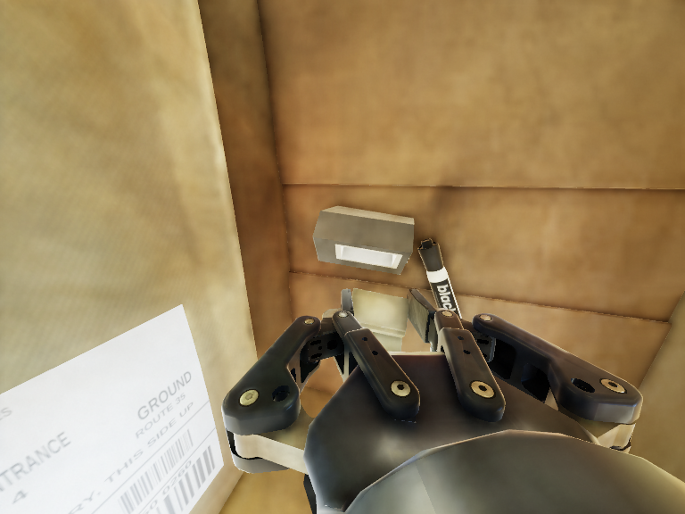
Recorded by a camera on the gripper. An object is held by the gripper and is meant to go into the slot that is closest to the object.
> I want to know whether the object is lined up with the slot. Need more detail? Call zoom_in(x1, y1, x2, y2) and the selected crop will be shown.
zoom_in(280, 200, 450, 370)
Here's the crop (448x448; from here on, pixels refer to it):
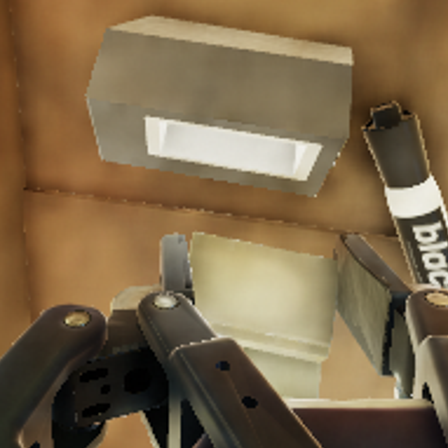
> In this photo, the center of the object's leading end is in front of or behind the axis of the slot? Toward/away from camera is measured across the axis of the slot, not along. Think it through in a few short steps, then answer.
Leading end at (262, 254), slot at (228, 149)
Gap along the axis ≈ 28.7 mm
Pushed straight in, it lands at (272, 170)
Its miss has a component of 13.9 px away from the viewer
Scale that way ≈ 1.45 px/mm
Offset = 13.9 / 1.45 = 9.6 mm
So: Behind
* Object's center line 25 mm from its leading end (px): (250, 338)
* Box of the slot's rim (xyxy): [158, 121, 306, 176]
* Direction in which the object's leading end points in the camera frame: [0.21, -0.86, 0.46]
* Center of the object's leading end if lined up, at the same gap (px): (214, 235)
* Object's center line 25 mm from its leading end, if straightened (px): (251, 339)
